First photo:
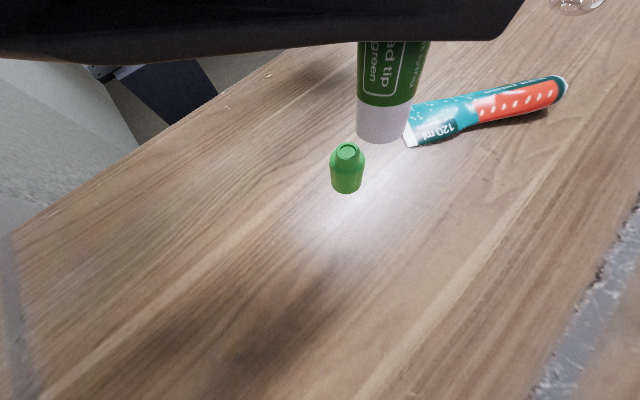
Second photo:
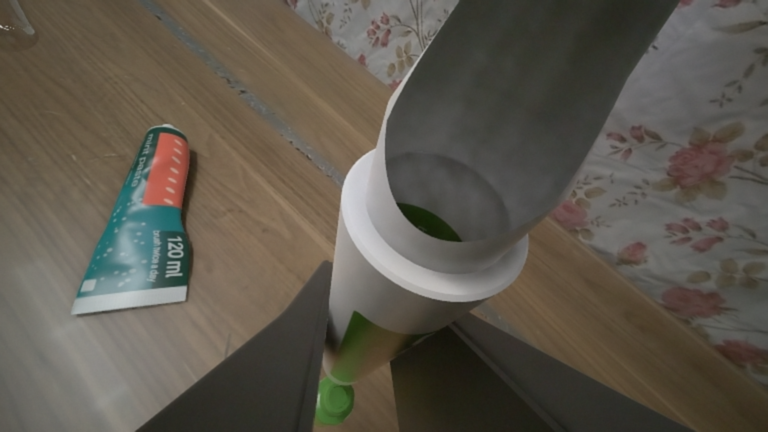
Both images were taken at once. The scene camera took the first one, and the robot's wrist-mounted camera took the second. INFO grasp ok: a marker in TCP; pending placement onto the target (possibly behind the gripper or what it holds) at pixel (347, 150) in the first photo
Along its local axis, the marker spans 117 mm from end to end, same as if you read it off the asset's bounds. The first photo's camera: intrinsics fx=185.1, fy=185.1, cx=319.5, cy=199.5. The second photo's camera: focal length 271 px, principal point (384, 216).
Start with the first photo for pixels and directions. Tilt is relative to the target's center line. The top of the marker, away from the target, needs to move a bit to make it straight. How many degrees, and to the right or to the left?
4° to the right

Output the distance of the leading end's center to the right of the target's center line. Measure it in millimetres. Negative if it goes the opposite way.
10.8

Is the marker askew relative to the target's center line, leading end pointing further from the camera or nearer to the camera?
Nearer

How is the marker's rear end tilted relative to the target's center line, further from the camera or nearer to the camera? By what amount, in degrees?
Further, 8°
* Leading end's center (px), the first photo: (379, 128)
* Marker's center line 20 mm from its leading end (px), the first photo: (388, 67)
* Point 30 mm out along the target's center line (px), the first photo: (351, 85)
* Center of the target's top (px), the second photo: (338, 396)
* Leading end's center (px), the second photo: (346, 357)
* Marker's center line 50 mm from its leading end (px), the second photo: (367, 322)
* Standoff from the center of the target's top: 12.5 mm
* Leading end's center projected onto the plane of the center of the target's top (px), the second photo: (339, 364)
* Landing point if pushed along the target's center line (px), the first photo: (373, 150)

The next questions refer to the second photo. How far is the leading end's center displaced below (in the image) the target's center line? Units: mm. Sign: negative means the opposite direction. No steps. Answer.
-10.9

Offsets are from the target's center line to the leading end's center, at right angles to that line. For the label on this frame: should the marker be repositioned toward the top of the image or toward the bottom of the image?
Bottom
